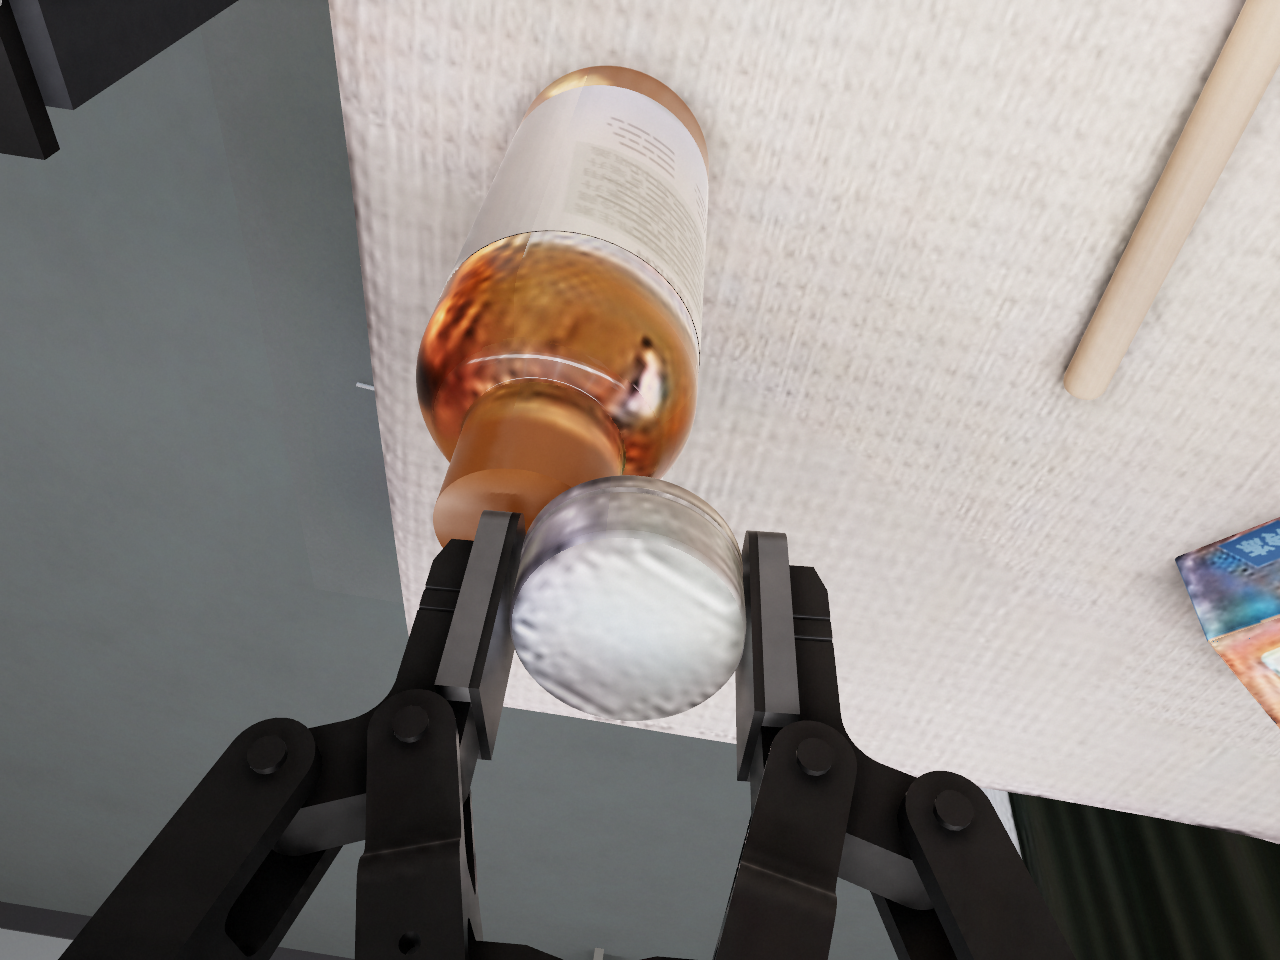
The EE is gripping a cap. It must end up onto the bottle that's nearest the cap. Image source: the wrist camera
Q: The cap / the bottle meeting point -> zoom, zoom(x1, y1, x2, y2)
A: zoom(290, 160, 940, 810)
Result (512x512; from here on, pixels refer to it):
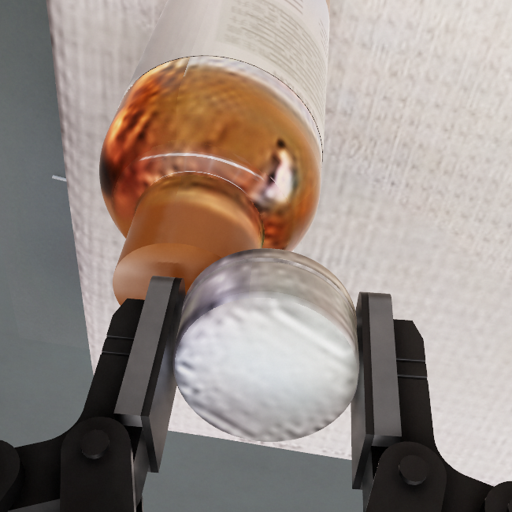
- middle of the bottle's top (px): (182, 295)
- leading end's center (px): (268, 323)
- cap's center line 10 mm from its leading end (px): (265, 350)
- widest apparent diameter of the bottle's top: 144 px
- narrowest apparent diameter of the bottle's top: 95 px
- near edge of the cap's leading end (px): (288, 249)
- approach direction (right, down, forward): [0.11, -0.68, 0.73]
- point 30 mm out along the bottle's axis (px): (153, 399)
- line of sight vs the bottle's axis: 48°
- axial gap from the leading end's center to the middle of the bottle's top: 5.1 mm
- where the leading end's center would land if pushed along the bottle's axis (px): (271, 307)

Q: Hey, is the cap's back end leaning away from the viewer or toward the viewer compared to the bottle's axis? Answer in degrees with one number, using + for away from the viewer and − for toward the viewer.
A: -14

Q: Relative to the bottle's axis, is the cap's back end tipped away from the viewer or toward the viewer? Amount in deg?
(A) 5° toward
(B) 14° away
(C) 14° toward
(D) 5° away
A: C

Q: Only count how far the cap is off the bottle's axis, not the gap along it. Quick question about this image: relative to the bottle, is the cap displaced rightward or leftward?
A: It's displaced rightward.

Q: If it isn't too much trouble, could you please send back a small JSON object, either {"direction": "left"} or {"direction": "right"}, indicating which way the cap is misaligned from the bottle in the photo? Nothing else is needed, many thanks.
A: {"direction": "right"}
